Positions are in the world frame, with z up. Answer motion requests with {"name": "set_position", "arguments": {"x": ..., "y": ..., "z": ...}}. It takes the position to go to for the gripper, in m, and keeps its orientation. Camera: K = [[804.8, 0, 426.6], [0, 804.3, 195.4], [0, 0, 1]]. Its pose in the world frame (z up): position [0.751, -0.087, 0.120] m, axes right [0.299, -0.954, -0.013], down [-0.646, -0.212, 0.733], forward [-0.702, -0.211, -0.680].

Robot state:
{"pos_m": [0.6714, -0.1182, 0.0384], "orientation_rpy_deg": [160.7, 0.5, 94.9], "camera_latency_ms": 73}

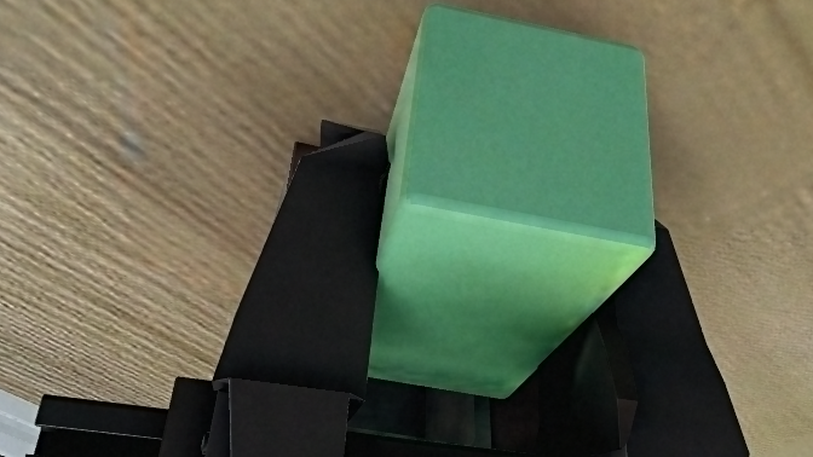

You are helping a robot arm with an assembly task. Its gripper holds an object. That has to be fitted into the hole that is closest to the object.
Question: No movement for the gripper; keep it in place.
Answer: {"name": "set_position", "arguments": {"x": 0.6714, "y": -0.1182, "z": 0.0384}}
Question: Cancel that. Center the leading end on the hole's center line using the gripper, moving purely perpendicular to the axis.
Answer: {"name": "set_position", "arguments": {"x": 0.6714, "y": -0.1123, "z": 0.0454}}
